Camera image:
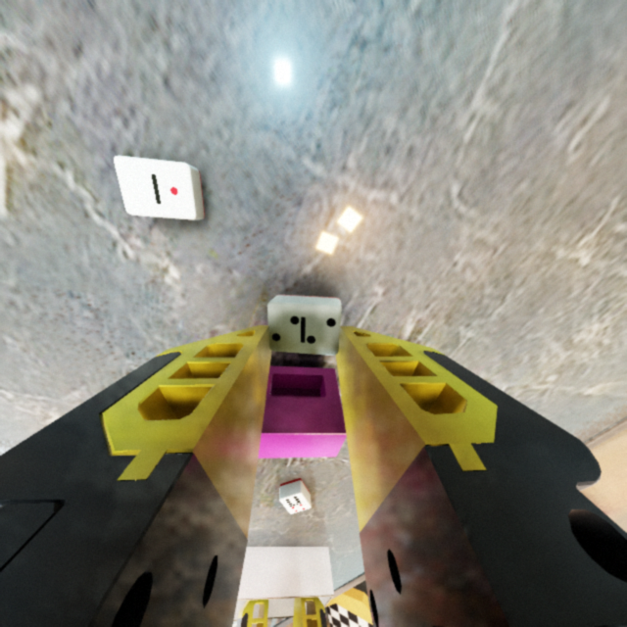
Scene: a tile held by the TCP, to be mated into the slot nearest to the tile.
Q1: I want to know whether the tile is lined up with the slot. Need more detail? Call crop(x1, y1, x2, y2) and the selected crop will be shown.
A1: crop(230, 260, 410, 440)
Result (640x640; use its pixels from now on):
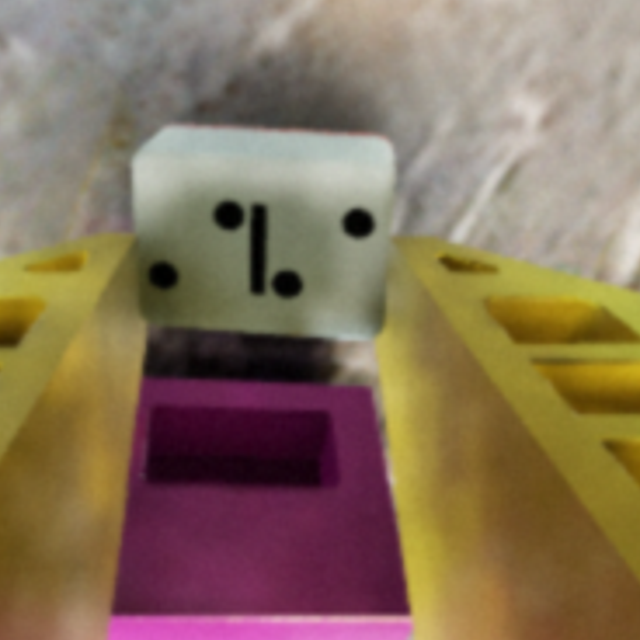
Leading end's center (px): [265, 310]
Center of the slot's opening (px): [242, 444]
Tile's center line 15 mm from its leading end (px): [267, 196]
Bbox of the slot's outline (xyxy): [140, 404, 341, 487]
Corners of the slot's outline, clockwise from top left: [148, 404], [331, 411], [341, 487], [140, 483]
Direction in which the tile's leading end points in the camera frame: [-0.03, 0.95, 0.32]
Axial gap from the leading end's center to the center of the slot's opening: 34.1 mm
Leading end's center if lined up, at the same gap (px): [269, 283]
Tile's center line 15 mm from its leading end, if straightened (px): [282, 215]
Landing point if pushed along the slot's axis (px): [237, 473]

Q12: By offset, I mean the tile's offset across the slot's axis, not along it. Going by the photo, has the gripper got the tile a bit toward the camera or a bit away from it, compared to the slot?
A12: A bit toward the camera, 5.0 mm.

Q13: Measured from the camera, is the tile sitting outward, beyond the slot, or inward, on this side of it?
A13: Inward

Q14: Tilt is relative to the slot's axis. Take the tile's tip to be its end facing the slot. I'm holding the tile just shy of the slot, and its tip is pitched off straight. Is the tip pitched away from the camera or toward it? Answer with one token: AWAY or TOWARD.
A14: TOWARD

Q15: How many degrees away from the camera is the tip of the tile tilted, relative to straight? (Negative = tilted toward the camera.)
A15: -16.6°

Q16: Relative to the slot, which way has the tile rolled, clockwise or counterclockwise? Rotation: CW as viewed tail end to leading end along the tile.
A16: Clockwise

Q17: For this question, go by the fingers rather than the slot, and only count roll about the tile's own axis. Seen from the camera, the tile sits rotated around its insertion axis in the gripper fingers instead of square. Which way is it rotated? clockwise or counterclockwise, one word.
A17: clockwise

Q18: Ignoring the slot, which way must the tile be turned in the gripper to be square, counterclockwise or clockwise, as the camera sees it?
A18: It must be turned counterclockwise in the gripper.

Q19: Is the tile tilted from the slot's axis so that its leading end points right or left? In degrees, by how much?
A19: 8.0 degrees right

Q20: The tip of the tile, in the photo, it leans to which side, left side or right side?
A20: right
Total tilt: 18.4 degrees
